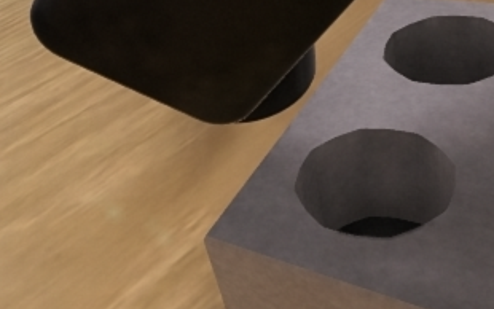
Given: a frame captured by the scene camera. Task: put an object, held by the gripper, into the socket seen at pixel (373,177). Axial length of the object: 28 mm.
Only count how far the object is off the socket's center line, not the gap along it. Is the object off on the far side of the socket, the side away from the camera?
Yes
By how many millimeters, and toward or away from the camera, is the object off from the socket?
4.7 mm away from the camera.
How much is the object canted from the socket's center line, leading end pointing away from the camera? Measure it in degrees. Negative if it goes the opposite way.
7
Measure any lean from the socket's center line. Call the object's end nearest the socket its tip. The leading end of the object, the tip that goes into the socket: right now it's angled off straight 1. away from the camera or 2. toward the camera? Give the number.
1
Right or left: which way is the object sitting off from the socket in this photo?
left
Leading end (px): (246, 75)
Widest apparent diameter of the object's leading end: 140 px
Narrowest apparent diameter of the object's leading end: 90 px
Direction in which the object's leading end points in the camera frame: [0.21, 0.70, 0.68]
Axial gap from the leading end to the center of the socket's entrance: 14.6 mm
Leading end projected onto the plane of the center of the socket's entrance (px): (267, 167)
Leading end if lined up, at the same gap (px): (364, 79)
